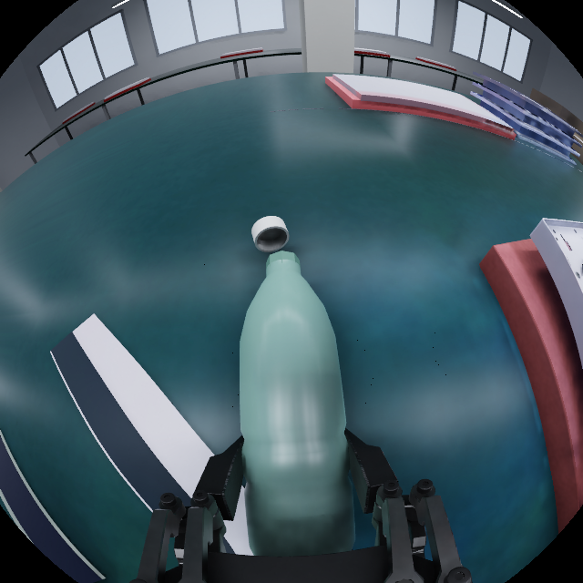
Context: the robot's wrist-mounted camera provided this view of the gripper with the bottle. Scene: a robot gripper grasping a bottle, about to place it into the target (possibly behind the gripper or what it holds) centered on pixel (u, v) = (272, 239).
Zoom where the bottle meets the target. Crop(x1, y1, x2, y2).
crop(170, 160, 410, 400)
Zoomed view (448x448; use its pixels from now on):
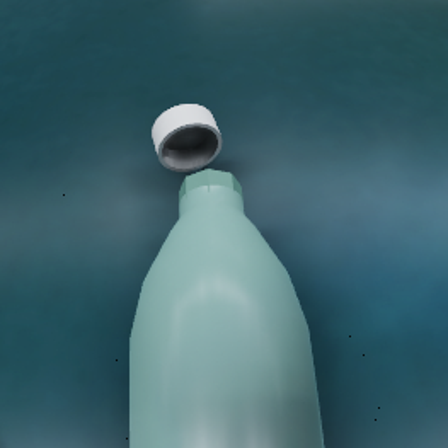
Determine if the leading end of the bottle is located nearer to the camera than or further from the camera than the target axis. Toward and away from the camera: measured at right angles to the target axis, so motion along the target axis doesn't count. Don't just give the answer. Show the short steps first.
Leading end at (210, 188), target at (190, 148)
Gap along the axis ≈ 31.6 mm
Pushed straight in, it lands at (191, 136)
Its miss has a component of 10.7 px nearer to the camera
Scale that way ≈ 1.54 px/mm
Offset = 10.7 / 1.54 = 6.9 mm
Answer: nearer
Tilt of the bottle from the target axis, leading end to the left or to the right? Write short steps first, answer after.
Leading end at (210, 188)
50 mm back along its center line: (217, 303)
If it were straight, that would be at (249, 296)
The difference has a component of 32.6 px to the left
At about 2.88 px/mm, that's 32.6 / 2.88 = 11.3 mm
Its tail end leans asin(11.3 / 50) = 13° that way, so its leading end points to the right
Answer: right
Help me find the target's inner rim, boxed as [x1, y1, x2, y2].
[162, 126, 217, 168]
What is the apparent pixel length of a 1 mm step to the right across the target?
2.2
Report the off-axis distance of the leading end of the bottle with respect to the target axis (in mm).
7.3 mm
